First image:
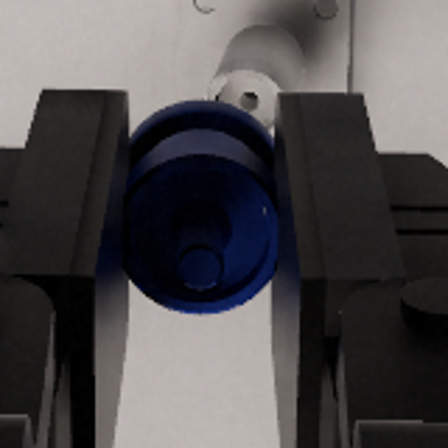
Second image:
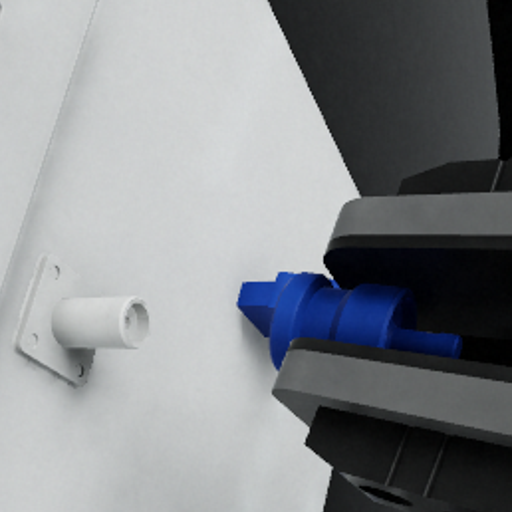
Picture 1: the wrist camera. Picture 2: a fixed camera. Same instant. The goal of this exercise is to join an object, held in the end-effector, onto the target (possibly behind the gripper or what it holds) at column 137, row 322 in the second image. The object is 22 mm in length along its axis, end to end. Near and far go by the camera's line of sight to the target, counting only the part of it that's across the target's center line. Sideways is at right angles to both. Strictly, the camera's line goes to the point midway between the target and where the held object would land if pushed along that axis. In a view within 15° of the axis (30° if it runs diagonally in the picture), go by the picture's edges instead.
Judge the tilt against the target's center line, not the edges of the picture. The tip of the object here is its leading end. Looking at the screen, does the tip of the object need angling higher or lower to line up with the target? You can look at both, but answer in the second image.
Lower

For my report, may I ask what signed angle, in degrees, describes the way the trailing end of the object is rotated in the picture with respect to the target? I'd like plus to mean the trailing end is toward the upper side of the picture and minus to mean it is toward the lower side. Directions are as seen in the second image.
-8°

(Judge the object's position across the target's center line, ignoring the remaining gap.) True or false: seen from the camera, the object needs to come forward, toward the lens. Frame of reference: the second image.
True
